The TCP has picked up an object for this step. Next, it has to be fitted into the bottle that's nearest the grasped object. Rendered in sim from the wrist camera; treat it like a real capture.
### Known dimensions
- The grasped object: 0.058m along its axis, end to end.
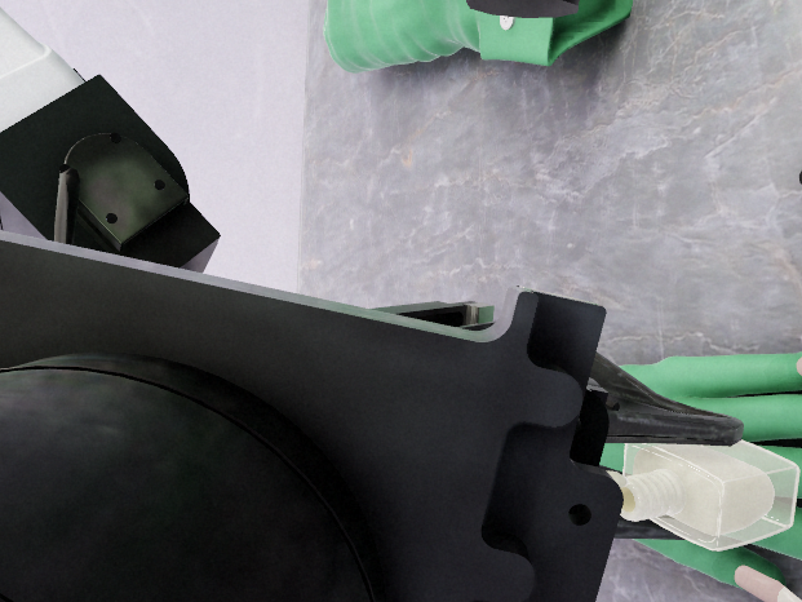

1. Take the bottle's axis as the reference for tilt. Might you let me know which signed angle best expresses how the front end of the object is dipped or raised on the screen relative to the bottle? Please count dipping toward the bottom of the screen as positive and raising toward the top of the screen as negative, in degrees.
+13°
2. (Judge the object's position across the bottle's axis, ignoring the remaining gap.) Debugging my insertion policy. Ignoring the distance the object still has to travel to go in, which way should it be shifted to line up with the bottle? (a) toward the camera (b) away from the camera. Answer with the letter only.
b
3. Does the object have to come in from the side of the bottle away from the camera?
No
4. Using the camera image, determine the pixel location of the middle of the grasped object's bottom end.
[625, 481]
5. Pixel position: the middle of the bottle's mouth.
[625, 499]
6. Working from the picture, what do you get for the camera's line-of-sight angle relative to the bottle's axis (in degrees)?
50 degrees
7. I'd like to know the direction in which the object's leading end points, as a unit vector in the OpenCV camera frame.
[0.93, 0.17, 0.32]
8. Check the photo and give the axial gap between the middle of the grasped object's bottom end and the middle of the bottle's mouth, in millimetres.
3.4 mm
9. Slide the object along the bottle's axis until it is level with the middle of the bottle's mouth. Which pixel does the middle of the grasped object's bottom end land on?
[635, 479]
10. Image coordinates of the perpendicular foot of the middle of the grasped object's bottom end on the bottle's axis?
[615, 501]
